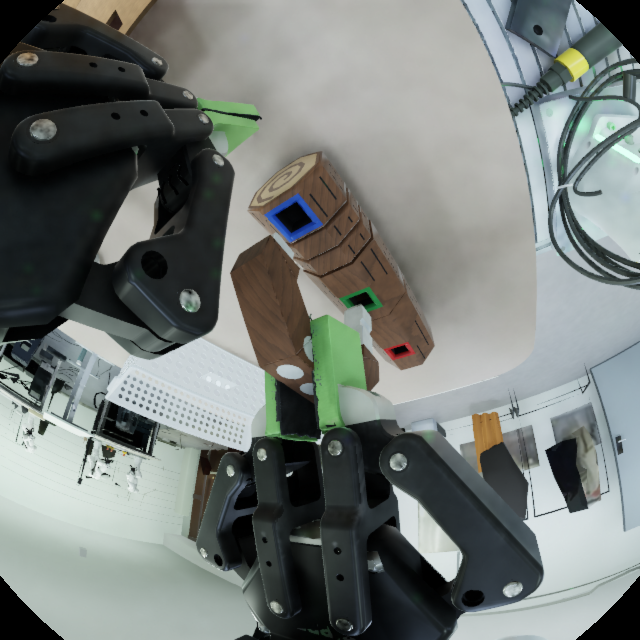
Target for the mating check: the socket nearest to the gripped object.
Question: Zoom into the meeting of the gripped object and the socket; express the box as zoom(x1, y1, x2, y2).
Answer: zoom(310, 270, 410, 370)
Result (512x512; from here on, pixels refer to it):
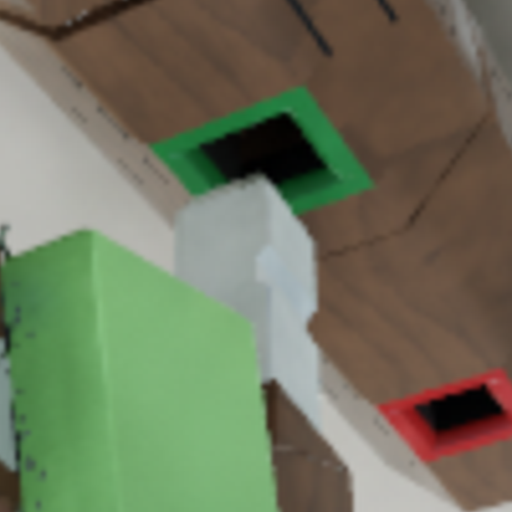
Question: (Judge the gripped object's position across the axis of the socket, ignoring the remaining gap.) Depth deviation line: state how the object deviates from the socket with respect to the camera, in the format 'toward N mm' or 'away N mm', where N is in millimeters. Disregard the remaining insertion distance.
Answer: toward 5 mm
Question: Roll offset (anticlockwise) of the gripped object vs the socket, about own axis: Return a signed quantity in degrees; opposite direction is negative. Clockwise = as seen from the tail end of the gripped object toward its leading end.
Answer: 0
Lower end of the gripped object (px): (244, 206)
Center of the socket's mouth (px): (264, 166)
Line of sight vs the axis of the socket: 49°
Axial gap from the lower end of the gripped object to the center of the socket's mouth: 10 mm
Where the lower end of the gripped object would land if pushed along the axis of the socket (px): (240, 140)
